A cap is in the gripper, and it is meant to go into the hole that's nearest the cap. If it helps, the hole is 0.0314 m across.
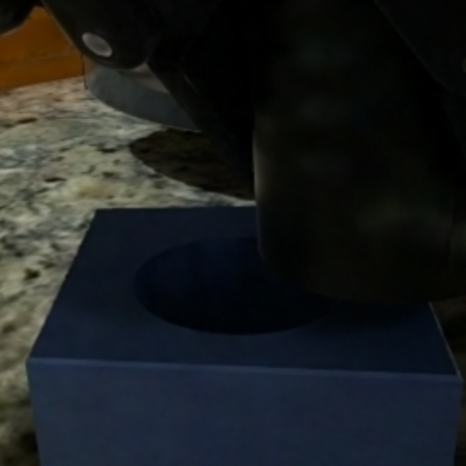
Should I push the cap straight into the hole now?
Not yet. Swing the cap's top 3 degrees farther from the camera, pivoting on its leading end. Shift the cap 19.0 mm left and 6.5 mm farther from the camera. Then guide it straight in.
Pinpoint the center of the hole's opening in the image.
(236, 280)
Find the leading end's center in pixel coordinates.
(380, 241)
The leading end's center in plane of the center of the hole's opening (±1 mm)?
no
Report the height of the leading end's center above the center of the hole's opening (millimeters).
10.0 mm
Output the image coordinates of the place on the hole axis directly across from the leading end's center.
(234, 219)
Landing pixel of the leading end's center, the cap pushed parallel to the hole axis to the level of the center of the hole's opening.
(375, 307)
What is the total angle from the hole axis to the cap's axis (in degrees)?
4 degrees
